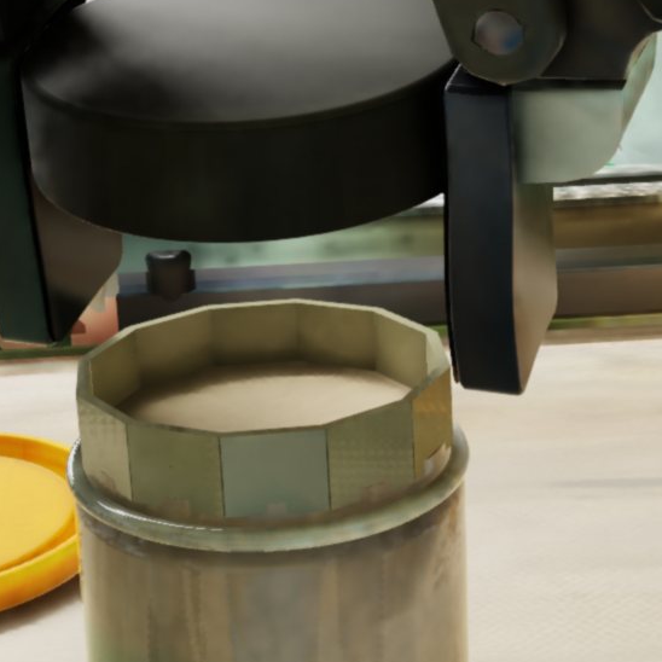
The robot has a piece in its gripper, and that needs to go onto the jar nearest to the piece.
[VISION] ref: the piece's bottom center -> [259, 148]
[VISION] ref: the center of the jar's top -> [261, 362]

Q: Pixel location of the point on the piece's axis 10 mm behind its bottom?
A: [251, 63]

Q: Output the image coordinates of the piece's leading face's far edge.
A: [253, 67]

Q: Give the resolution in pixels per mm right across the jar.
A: 8.5

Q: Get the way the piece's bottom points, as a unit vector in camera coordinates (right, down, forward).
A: [0.08, 0.90, 0.43]

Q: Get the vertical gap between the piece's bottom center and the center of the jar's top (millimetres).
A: 27 mm

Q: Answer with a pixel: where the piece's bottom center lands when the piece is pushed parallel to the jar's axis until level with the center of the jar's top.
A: [273, 376]

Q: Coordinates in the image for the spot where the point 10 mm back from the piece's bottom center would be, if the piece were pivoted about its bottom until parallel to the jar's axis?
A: [254, 59]

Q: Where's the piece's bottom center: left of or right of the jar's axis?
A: Right

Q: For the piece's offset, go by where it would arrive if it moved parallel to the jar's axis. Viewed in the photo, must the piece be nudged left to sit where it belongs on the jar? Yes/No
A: Yes

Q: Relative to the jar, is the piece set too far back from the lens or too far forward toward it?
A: Too far forward toward the lens, 5 mm.

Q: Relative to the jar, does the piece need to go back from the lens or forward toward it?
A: Back from the lens, 5 mm.

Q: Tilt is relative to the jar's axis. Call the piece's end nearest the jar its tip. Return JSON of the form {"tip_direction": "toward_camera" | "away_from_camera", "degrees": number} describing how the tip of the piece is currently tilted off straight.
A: {"tip_direction": "away_from_camera", "degrees": 8}
